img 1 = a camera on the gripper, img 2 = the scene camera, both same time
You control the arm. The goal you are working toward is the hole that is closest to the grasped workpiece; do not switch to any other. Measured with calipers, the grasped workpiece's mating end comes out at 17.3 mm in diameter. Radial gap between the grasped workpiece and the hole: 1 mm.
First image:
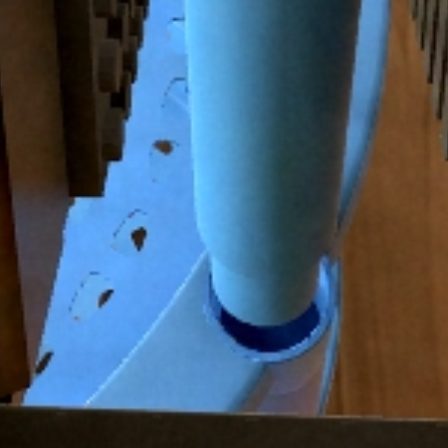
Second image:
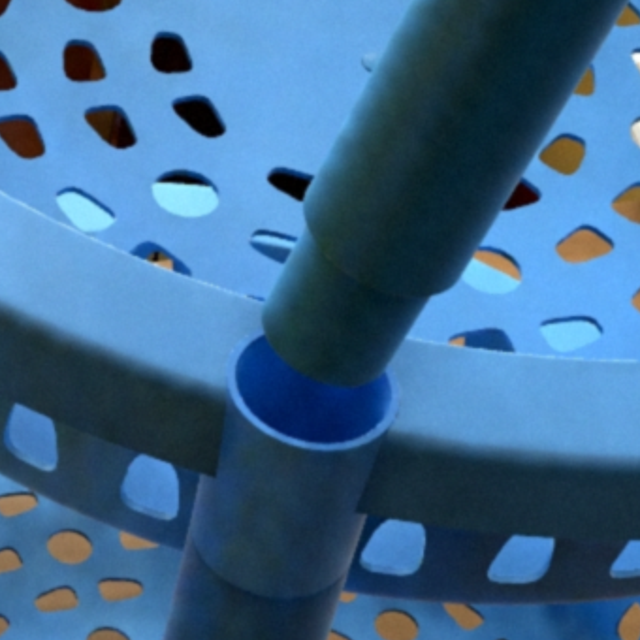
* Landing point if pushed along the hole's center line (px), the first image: [265, 289]
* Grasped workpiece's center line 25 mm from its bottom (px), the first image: [267, 189]
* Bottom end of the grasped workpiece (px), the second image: [323, 338]
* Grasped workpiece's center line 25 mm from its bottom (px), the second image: [406, 194]
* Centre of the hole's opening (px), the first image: [268, 289]
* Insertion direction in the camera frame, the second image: [-0.20, 0.69, 0.70]
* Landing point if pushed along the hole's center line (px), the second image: [311, 381]
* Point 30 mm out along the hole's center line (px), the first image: [266, 231]
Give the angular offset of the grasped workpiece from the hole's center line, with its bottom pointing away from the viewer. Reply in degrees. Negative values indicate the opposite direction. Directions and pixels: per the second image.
-6
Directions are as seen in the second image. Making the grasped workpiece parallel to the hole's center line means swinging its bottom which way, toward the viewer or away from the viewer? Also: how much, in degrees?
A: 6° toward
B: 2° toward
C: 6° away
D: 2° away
C
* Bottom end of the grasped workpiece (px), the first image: [265, 276]
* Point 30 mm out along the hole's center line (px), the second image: [360, 213]
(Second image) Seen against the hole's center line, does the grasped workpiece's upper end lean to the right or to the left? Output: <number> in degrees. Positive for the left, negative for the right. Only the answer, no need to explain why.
-12
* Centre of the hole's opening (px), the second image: [313, 384]
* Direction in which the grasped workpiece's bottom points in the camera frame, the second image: [-0.41, 0.68, 0.61]
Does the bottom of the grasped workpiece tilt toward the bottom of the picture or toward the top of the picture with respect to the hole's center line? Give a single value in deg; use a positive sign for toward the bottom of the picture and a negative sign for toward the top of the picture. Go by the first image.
13
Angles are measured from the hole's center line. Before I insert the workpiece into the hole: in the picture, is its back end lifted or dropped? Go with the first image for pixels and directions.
Lifted
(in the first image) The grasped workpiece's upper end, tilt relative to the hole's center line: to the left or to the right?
Right
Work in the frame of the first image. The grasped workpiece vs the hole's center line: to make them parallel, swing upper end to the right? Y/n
No
